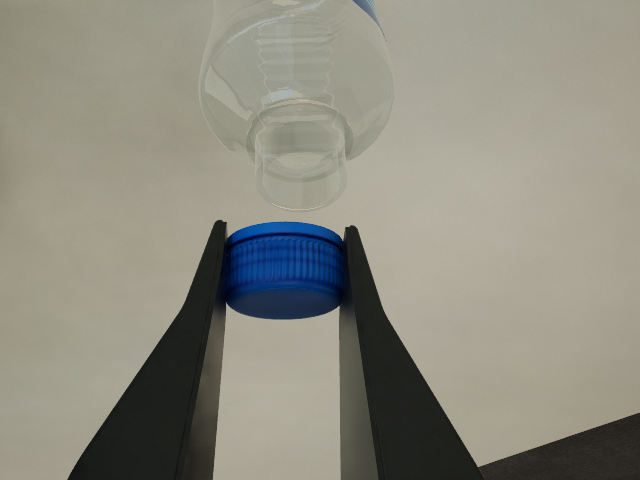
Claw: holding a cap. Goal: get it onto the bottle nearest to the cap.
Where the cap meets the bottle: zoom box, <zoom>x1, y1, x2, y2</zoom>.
<zoom>170, 110, 420, 360</zoom>
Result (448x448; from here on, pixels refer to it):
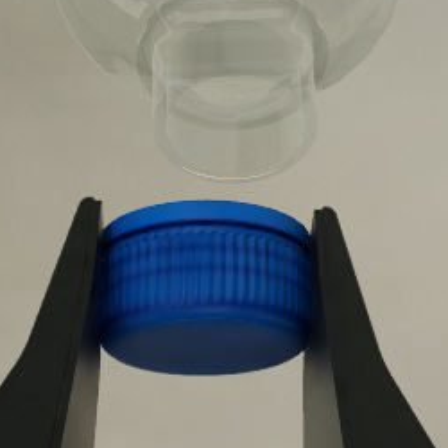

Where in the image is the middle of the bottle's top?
(235, 128)

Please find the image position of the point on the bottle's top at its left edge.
(151, 130)

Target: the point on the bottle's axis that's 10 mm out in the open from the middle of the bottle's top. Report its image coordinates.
(237, 173)

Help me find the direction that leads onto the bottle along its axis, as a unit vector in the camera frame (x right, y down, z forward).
[-0.05, -0.76, 0.65]

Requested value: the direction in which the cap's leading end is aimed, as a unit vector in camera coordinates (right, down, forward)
[-0.03, -0.92, 0.39]

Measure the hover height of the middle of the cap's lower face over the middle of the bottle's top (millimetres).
20.8

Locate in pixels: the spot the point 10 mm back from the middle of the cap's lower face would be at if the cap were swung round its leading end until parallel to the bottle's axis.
(206, 296)

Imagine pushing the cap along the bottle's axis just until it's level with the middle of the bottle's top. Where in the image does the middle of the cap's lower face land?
(203, 144)

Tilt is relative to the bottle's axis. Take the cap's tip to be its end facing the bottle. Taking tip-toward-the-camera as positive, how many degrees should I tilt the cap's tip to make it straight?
-17 degrees

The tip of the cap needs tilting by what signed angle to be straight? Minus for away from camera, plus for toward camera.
-17°

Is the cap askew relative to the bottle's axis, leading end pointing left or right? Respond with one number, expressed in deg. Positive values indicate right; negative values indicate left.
+1

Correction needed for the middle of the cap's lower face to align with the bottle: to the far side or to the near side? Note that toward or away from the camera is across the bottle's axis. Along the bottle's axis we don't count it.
near side

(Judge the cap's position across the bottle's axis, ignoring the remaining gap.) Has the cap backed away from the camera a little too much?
Yes
